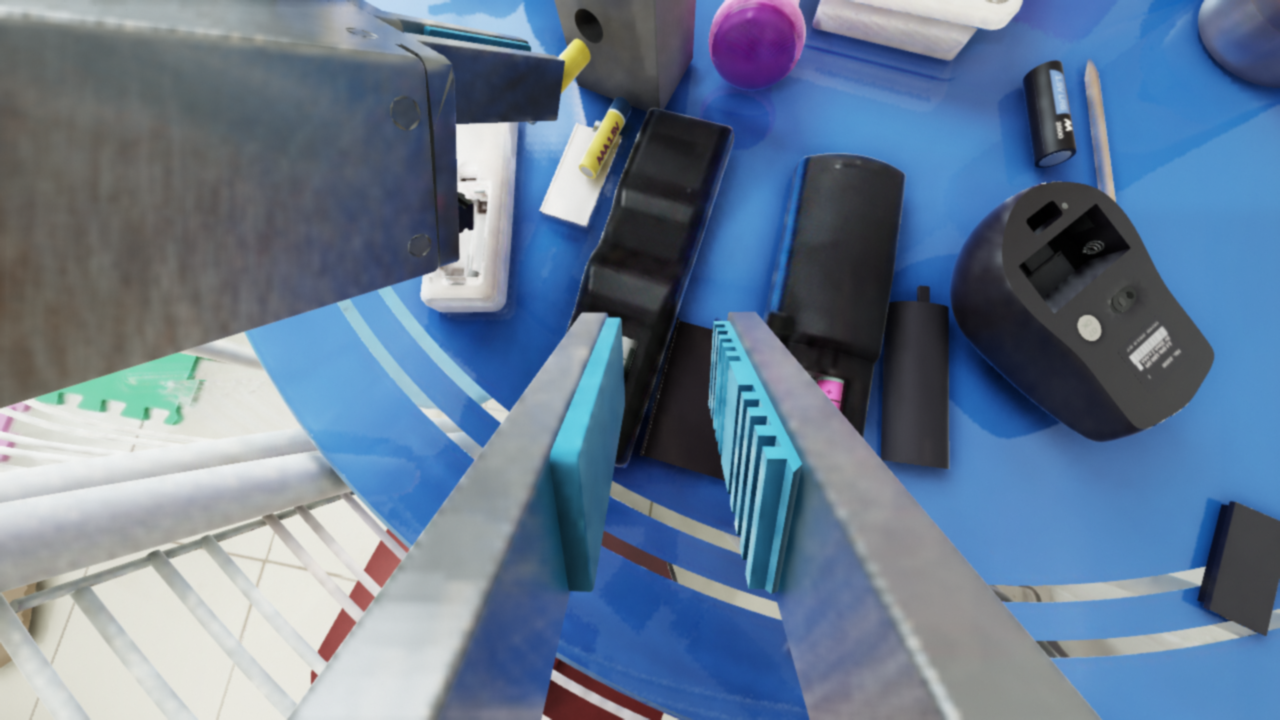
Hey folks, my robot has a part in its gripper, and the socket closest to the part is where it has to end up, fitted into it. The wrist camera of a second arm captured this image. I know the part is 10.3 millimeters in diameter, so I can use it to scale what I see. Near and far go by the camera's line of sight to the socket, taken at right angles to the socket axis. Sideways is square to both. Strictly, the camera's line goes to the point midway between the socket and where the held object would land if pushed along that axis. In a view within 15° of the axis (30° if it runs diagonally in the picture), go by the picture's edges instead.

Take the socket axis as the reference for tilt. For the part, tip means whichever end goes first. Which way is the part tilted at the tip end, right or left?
Right

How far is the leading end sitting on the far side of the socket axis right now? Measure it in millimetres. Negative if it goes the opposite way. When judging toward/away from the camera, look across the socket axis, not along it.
3

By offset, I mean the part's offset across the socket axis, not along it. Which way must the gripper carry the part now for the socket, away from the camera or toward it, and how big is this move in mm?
Toward the camera, 3 mm.
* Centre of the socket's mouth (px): (588, 26)
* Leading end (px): (582, 50)
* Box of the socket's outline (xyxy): [574, 8, 603, 43]
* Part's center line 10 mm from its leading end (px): (569, 64)
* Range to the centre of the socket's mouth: 23.6 cm
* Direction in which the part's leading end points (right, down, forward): [0.57, -0.81, 0.16]
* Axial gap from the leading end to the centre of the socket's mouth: 9 mm
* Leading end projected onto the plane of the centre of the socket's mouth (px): (591, 35)
